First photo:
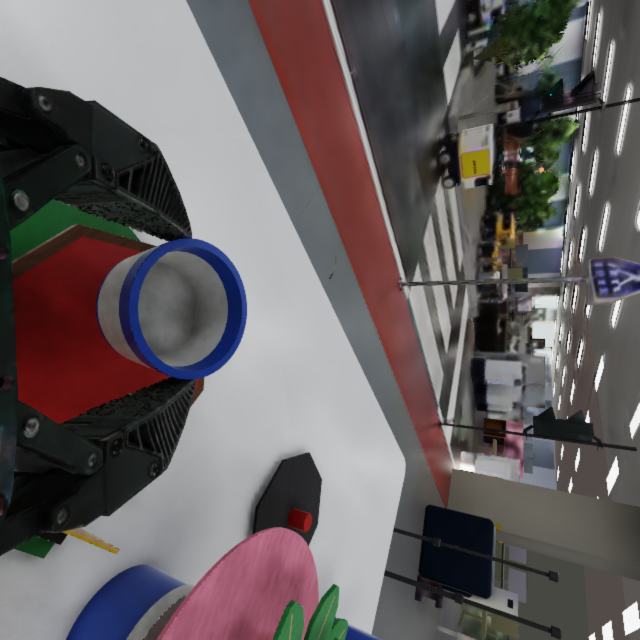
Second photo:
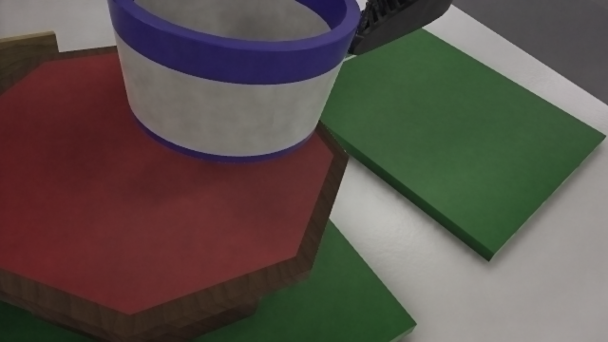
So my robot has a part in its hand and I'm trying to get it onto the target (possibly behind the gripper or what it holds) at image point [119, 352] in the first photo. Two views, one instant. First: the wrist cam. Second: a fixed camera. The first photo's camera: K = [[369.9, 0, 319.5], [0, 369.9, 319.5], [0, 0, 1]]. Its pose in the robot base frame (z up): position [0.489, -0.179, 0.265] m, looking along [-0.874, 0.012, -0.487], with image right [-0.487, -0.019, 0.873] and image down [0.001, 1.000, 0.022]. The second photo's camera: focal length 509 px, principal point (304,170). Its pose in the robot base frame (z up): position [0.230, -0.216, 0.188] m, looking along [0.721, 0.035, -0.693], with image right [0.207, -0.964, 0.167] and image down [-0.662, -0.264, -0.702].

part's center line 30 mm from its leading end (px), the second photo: (235,15)
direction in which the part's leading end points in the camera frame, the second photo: [-0.18, 0.75, 0.64]
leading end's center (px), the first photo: (152,308)
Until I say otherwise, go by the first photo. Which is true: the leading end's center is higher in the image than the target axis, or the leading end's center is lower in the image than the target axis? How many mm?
higher, 25.7 mm
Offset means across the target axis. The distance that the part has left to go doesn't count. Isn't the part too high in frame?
Yes
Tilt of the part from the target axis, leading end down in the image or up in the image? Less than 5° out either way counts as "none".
none
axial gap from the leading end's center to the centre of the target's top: 28.4 mm
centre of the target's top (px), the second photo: (154,146)
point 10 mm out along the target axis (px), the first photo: (129,353)
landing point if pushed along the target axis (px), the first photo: (120,308)
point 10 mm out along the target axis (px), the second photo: (152,125)
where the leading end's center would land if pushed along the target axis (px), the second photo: (221,166)
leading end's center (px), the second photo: (226,103)
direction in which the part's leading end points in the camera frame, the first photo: [-0.83, -0.02, 0.55]
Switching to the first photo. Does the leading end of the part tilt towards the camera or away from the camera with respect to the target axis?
away
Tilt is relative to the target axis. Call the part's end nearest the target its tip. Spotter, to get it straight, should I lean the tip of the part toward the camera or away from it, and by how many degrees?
Toward the camera, 4°
